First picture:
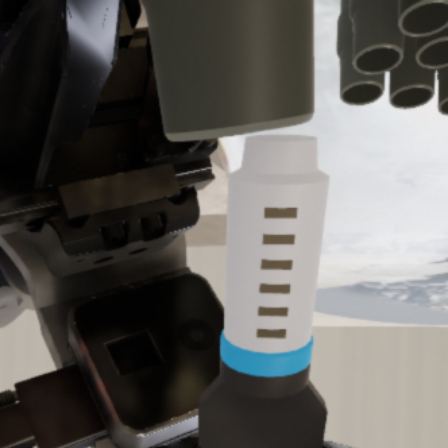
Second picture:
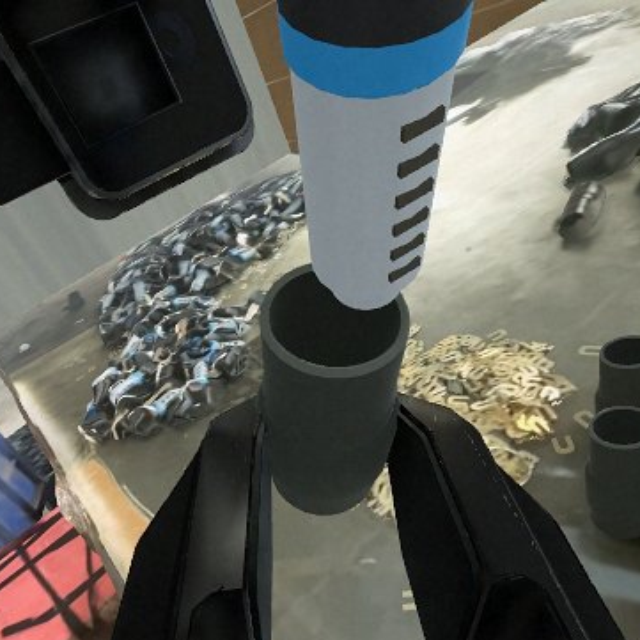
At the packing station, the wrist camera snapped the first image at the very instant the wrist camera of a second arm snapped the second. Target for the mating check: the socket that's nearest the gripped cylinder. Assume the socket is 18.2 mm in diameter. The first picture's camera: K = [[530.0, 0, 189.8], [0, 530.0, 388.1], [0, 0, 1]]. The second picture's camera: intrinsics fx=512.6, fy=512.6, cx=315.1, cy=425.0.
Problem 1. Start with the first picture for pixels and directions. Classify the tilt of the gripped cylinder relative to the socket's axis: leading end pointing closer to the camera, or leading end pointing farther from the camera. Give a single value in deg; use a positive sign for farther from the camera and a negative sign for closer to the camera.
-1

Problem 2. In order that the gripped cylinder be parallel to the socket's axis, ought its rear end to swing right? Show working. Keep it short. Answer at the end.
Leading end at [281, 137]
50 mm back along its center line: [259, 431]
If it were straight, that would be at [296, 433]
The difference has a component of 36.2 px left
At about 5.44 px/mm, that's 36.2 / 5.44 = 6.7 mm
Its rear end leans asin(6.7 / 50) = 8° that way, so its leading end points right
Answer: yes
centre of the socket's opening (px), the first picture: [238, 129]
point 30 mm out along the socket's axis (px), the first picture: [255, 325]
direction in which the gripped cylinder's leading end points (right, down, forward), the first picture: [-0.01, -0.86, -0.51]
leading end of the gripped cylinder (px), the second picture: [365, 280]
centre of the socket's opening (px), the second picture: [335, 311]
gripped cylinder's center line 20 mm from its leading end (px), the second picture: [369, 149]
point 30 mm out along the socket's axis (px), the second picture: [355, 71]
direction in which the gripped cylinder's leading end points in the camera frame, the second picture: [0.07, 0.42, 0.91]
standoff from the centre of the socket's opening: 1.8 mm
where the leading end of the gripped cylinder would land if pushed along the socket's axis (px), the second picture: [364, 289]
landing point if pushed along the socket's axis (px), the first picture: [280, 123]

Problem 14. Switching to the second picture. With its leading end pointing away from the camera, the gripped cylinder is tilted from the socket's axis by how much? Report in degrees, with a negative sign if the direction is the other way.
6

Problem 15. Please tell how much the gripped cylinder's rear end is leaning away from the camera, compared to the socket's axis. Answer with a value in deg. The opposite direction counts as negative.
-6

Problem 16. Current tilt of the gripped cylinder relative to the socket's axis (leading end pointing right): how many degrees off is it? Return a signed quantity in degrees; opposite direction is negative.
5
